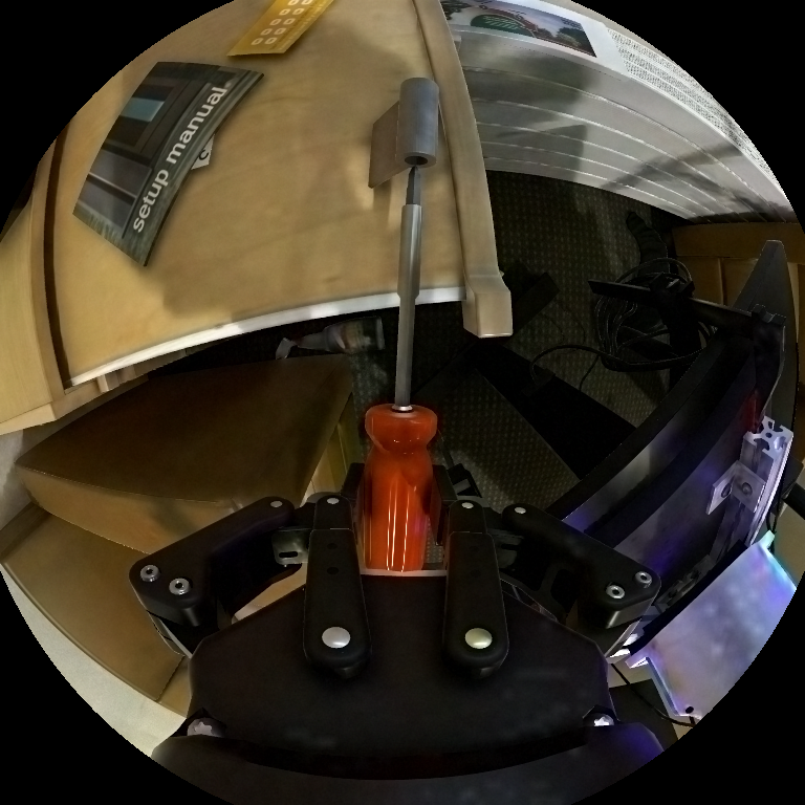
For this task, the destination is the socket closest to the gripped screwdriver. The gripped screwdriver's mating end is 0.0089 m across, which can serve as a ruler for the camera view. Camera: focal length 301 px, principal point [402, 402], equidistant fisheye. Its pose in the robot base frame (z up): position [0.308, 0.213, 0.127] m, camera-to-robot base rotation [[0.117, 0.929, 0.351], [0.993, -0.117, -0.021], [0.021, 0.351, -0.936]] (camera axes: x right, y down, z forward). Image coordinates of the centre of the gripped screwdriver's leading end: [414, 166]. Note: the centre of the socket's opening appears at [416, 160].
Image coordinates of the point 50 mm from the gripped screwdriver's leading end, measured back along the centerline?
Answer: [409, 271]
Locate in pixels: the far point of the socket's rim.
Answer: [415, 165]
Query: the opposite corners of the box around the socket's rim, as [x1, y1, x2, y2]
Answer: [404, 155, 427, 165]
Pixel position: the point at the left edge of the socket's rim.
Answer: [404, 160]
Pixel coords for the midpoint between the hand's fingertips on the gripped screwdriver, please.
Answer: [396, 483]
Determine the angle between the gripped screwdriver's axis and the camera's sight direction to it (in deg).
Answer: 57°
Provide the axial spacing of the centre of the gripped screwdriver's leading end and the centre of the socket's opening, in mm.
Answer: 1.8 mm
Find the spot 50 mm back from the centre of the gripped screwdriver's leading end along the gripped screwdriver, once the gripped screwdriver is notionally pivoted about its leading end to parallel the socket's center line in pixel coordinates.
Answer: [409, 274]
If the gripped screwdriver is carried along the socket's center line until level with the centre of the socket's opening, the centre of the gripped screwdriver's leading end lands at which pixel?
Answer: [415, 163]
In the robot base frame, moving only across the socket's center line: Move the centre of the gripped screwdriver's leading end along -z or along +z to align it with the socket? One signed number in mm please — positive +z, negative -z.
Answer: +3.2
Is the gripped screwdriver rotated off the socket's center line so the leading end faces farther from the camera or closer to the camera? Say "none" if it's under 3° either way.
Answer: farther
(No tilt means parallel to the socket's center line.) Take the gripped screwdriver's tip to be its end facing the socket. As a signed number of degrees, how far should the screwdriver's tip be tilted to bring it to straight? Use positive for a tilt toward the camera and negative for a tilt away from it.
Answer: +8°
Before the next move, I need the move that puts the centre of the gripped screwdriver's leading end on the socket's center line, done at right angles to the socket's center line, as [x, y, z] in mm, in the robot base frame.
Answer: [0.0, 0.3, 3.2]
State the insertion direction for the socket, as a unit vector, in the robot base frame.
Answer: [-0.99, 0.16, 0.00]
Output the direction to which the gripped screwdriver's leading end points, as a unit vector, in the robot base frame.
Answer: [-0.97, 0.17, -0.14]
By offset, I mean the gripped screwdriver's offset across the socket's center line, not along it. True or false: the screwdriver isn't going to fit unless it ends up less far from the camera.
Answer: True
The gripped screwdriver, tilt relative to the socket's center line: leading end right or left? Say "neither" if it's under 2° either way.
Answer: neither
